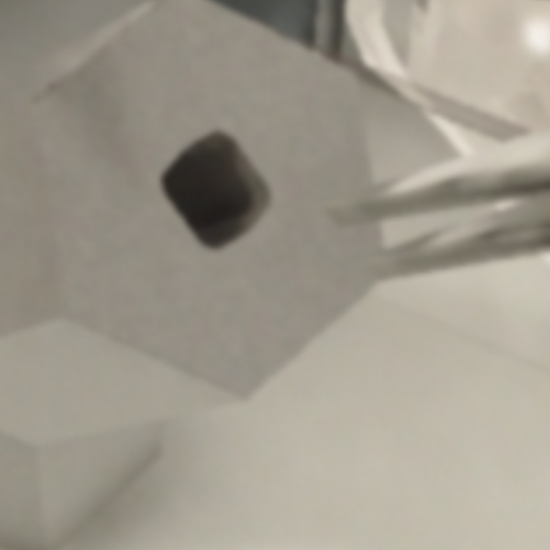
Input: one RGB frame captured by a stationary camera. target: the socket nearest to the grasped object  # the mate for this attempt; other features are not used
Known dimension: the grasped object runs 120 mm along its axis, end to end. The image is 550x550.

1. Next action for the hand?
Shift the grasped object 7.0 mm toward the top of the picture and 7.6 mm away from the viewer. Then guide it straight in.
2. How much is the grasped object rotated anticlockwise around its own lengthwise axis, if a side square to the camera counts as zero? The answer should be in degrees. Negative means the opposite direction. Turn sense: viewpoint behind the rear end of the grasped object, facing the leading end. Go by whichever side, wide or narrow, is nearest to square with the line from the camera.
25
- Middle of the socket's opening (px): (216, 190)
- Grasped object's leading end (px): (354, 240)
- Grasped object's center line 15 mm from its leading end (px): (465, 211)
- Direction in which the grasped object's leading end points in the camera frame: [-0.44, 0.13, 0.89]
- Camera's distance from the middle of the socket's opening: 22.0 cm
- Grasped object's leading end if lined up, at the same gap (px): (410, 116)
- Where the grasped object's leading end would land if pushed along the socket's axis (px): (165, 298)
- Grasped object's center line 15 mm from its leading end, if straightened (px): (464, 206)
